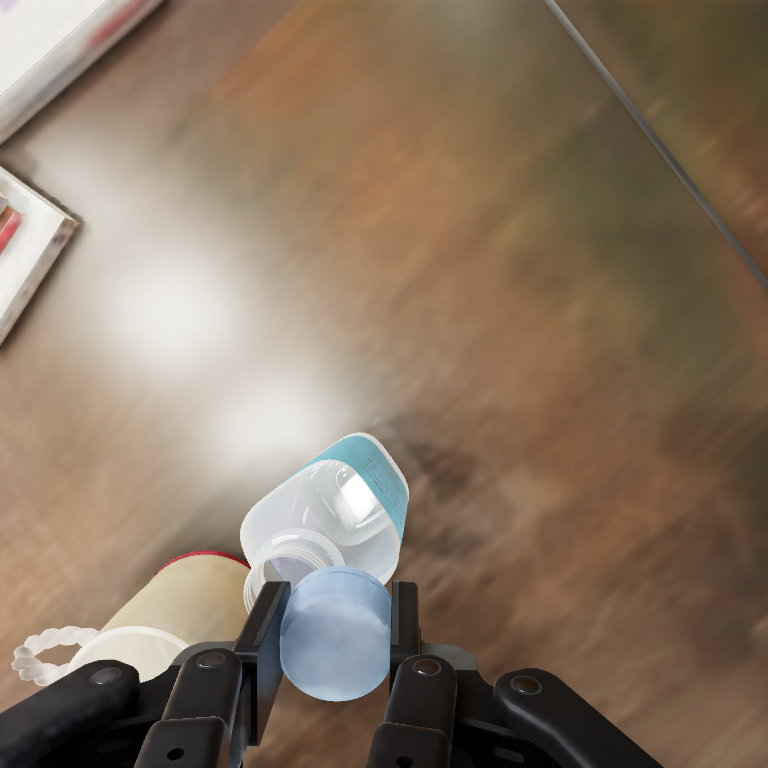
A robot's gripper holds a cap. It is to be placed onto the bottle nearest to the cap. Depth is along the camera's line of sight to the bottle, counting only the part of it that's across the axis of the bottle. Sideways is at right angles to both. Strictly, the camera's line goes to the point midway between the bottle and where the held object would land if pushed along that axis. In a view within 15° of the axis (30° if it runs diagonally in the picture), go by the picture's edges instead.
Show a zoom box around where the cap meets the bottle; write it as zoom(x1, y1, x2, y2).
zoom(220, 428, 560, 768)
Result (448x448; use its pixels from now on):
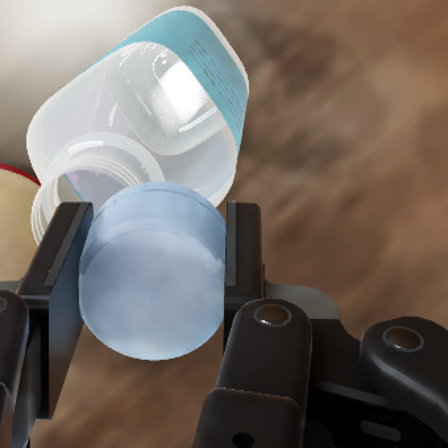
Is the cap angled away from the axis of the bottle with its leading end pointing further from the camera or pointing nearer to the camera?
Nearer
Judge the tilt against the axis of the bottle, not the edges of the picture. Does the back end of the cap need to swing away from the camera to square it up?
No
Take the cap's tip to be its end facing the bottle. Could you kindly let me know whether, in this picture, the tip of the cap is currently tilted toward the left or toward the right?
The tip is tilted toward the left.
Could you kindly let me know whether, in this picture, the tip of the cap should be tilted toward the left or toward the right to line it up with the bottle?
The tip should be tilted toward the right.
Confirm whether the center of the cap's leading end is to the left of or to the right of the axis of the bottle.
Right
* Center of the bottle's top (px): [86, 222]
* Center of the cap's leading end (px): [159, 247]
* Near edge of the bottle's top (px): [111, 171]
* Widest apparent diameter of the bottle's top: 118 px
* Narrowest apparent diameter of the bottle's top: 111 px
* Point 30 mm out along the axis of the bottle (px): [45, 288]
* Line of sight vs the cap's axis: 32 deg
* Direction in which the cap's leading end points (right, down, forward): [0.02, -0.17, 0.99]
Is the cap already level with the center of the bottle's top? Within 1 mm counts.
No
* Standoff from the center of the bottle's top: 10 mm
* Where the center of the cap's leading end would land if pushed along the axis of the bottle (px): [166, 226]
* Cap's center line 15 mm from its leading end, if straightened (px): [146, 282]
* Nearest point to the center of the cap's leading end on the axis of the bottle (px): [74, 243]
